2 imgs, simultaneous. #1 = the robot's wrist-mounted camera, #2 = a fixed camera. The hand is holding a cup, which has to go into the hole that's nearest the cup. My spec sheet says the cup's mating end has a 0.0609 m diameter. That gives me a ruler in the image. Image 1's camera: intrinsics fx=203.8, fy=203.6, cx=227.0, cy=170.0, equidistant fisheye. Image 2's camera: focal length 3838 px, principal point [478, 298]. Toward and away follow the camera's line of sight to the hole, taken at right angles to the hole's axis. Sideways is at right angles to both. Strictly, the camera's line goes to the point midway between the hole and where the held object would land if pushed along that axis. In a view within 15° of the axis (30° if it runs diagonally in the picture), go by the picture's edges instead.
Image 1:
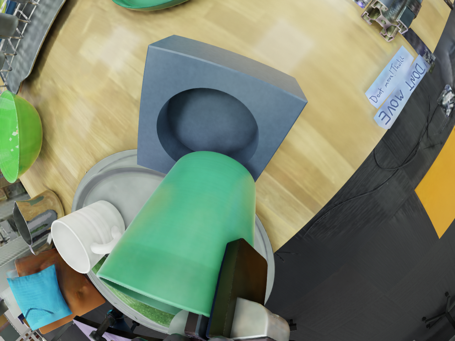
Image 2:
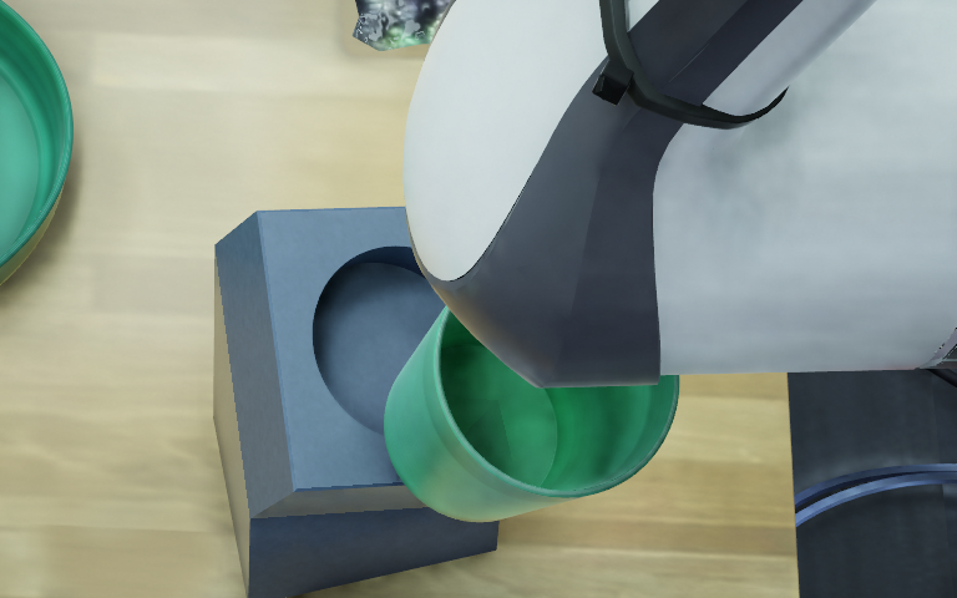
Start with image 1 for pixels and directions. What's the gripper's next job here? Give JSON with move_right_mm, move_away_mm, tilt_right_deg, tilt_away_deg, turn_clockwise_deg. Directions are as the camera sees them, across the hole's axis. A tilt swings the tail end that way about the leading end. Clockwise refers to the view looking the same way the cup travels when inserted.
{"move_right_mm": -11.9, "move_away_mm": -31.3, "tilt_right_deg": 6, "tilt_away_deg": 0, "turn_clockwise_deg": 0}
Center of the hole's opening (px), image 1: [205, 137]
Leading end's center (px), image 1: [213, 183]
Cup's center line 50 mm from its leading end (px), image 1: [189, 250]
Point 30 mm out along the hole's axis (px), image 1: [194, 173]
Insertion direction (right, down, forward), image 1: [0.11, -0.70, 0.71]
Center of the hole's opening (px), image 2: [406, 343]
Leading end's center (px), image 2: [472, 431]
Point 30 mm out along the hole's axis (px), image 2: [444, 318]
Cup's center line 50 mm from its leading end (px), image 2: [522, 395]
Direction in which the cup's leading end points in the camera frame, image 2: [-0.29, 0.24, 0.93]
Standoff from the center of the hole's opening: 6 mm
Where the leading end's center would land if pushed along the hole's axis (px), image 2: [464, 435]
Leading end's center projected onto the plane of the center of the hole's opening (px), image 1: [215, 176]
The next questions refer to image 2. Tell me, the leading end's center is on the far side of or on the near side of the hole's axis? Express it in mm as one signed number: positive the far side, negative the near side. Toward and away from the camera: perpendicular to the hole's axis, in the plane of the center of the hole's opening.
0
